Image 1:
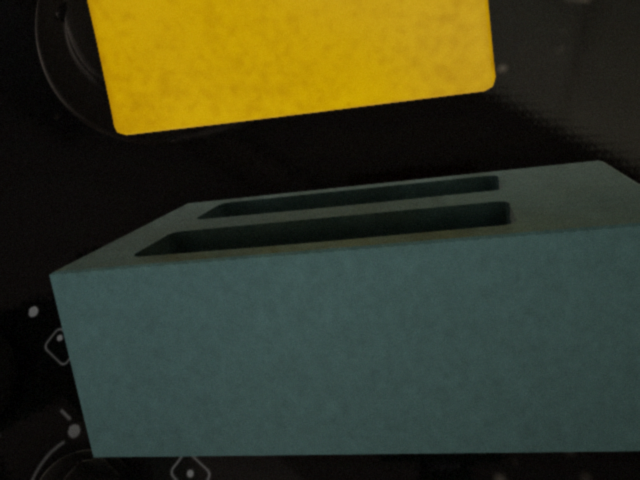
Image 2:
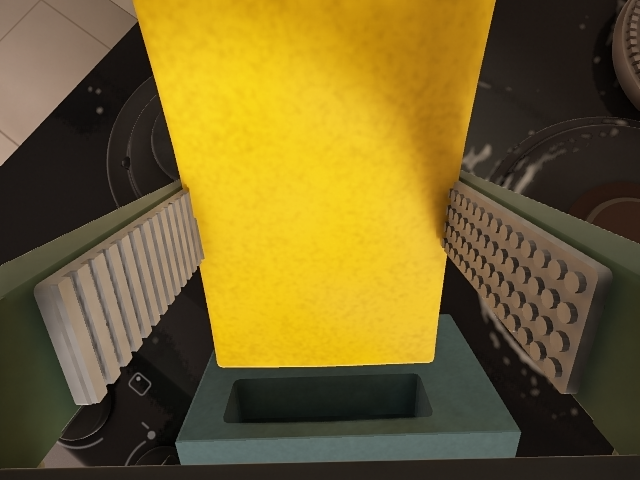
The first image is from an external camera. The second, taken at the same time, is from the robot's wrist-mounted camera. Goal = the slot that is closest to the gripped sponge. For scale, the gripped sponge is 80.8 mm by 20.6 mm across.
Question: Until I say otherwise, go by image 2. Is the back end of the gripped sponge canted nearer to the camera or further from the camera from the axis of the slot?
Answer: Nearer
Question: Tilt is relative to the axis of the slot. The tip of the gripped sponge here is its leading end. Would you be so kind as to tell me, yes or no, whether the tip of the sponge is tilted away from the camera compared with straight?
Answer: Yes
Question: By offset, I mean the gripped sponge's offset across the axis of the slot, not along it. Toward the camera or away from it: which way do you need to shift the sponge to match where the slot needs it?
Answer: Away
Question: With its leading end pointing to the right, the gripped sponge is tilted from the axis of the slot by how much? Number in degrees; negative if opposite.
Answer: -0.4
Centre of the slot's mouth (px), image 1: x=320, y=229
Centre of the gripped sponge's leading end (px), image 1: x=301, y=108
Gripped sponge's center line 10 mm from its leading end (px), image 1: x=294, y=61
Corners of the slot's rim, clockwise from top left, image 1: x=127, y=258, x=172, y=232, x=508, y=200, x=518, y=224
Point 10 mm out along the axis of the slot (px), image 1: x=314, y=186
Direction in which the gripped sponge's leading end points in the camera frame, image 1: [0.15, 0.93, 0.33]
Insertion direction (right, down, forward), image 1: [0.14, 0.96, 0.23]
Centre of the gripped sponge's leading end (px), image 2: x=325, y=348
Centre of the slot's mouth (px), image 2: x=327, y=397
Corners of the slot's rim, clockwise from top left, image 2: x=234, y=379, x=418, y=373, x=435, y=418, x=220, y=425
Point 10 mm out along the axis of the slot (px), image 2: x=326, y=379
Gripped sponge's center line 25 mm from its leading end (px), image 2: x=323, y=297
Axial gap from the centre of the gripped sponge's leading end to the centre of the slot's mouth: 27.4 mm
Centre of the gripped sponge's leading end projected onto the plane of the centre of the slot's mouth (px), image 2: x=327, y=400
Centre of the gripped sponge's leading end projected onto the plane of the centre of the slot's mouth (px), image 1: x=318, y=231
